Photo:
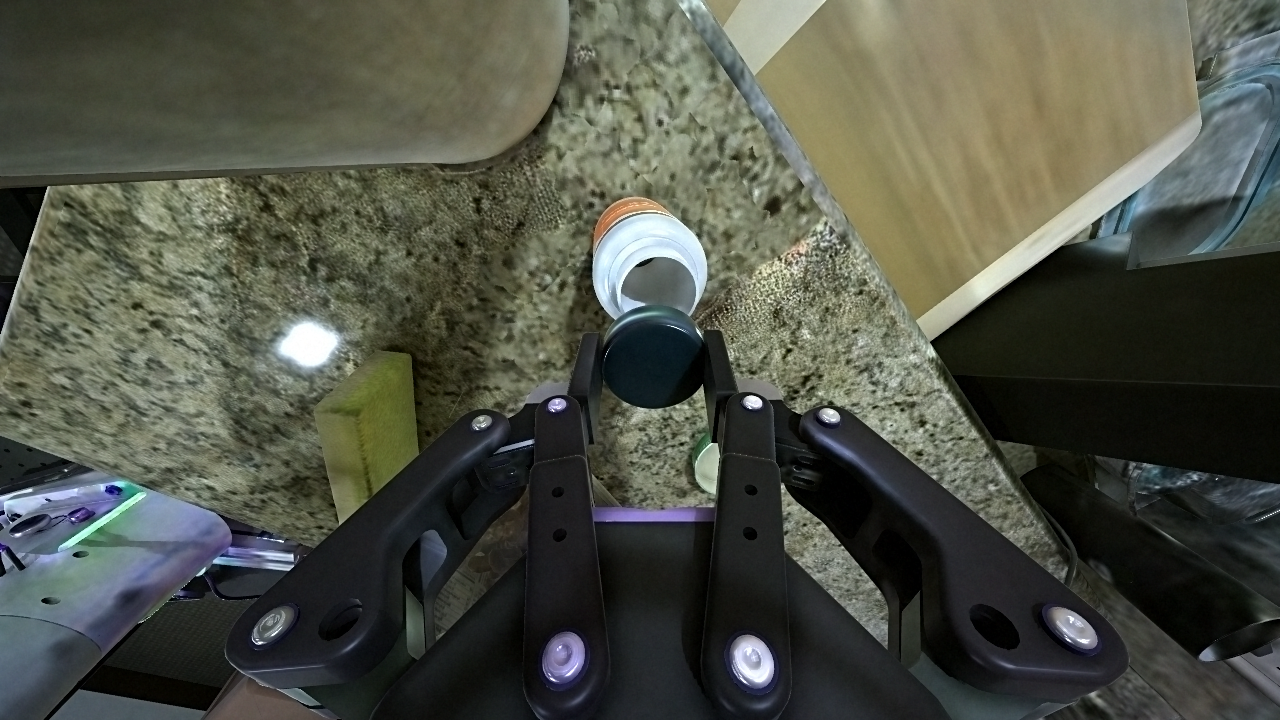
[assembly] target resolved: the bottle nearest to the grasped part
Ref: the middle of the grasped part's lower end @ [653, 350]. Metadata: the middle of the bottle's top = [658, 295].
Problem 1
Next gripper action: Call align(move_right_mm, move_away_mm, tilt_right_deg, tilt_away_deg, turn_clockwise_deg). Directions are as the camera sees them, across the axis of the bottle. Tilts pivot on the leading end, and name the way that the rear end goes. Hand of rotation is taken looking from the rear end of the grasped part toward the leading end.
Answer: align(8.8, -19.1, 7, -3, 0)
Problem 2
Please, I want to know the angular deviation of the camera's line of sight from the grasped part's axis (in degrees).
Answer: 32.8
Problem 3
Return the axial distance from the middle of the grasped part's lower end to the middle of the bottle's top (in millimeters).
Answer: 5
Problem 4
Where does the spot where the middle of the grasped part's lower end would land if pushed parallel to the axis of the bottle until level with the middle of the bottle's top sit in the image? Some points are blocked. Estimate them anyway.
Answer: [651, 344]
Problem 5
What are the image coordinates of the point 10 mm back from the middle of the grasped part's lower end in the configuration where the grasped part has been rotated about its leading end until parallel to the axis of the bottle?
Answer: [657, 362]
